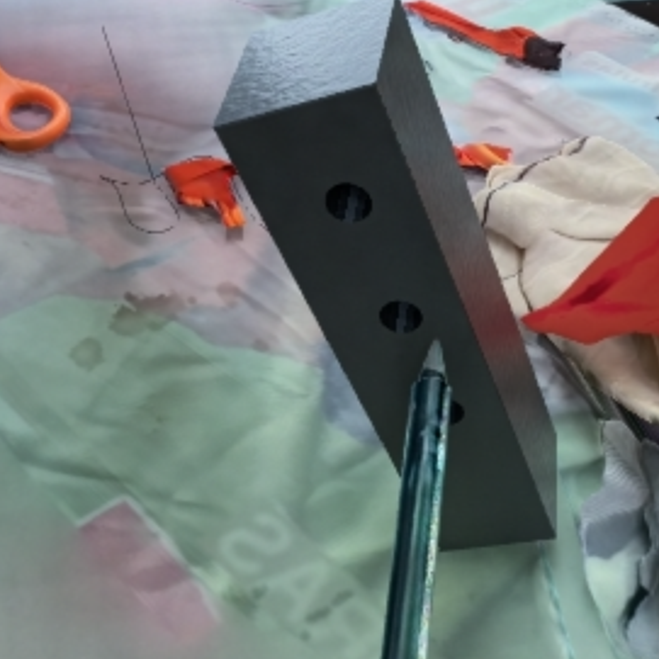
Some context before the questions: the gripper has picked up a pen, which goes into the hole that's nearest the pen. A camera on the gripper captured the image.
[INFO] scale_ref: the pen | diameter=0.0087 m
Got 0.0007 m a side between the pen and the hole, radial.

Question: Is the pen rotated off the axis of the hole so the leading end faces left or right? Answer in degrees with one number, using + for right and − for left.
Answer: -1

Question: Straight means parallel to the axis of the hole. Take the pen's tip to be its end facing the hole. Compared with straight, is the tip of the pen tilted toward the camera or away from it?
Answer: The tip is tilted 8° toward the camera.

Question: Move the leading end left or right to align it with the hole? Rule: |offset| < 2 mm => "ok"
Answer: Left

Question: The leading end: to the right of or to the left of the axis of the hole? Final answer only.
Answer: Right

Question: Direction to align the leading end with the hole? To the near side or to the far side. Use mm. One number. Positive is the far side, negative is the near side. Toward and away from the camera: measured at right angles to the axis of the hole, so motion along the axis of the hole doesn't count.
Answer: +0.6

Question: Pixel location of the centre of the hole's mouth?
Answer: (400, 317)

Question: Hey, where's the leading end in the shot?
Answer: (436, 336)

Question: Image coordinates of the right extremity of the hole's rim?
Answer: (422, 319)

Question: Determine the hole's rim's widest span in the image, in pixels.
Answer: 43

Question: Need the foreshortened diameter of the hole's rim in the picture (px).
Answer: 32

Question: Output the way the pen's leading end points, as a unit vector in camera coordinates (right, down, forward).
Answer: [0.11, -0.81, 0.57]

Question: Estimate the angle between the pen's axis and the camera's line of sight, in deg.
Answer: 52

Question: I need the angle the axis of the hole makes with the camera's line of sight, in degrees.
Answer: 43

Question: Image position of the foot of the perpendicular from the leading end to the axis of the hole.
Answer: (398, 333)

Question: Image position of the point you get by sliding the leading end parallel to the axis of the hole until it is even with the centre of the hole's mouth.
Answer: (438, 320)

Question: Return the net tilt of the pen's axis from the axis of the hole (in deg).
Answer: 8
